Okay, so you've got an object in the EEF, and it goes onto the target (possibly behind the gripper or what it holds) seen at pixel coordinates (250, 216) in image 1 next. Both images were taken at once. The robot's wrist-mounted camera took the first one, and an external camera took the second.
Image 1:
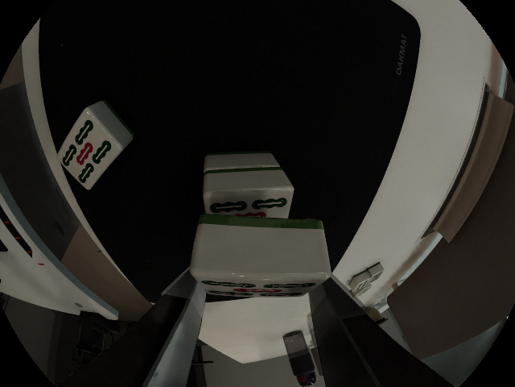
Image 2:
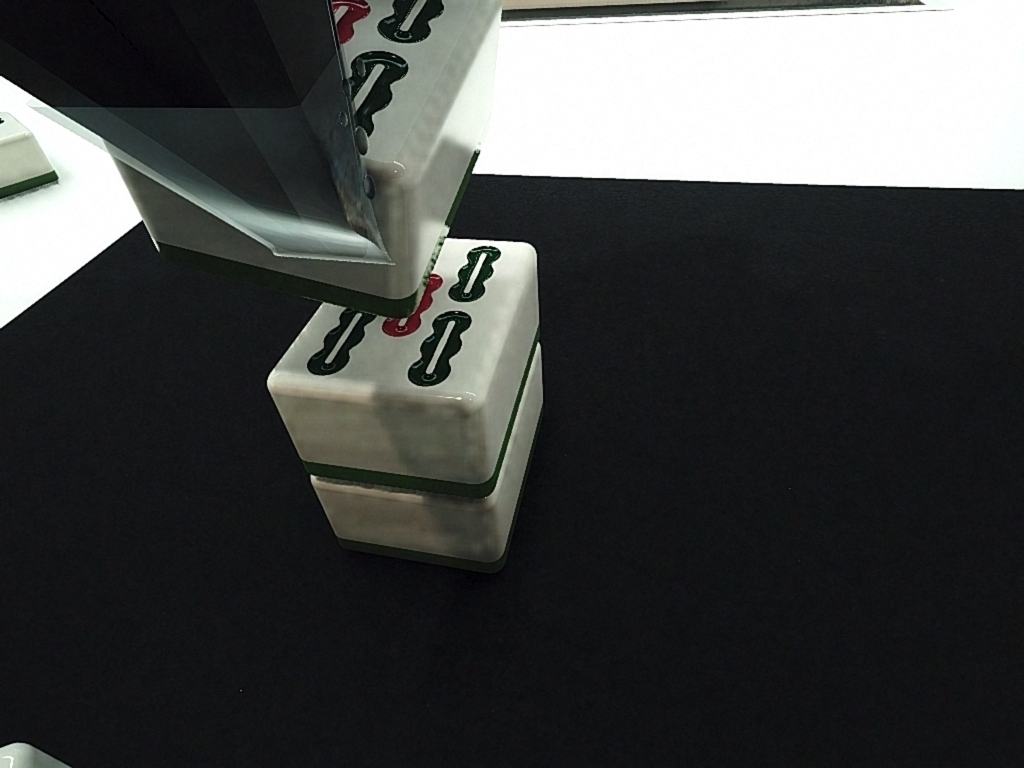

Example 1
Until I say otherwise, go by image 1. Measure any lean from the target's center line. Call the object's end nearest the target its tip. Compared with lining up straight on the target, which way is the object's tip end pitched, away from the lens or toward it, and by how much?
Toward the lens, 10°

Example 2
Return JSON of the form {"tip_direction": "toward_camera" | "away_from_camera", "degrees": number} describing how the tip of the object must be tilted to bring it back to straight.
{"tip_direction": "away_from_camera", "degrees": 10}

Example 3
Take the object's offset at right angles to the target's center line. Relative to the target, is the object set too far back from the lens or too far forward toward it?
Too far forward toward the lens, 6.4 mm.

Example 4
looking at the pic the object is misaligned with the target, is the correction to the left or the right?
to the left

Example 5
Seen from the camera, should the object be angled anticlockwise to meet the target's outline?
No

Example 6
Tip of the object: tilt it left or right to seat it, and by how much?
Left by 14°

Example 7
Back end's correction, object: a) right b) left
a
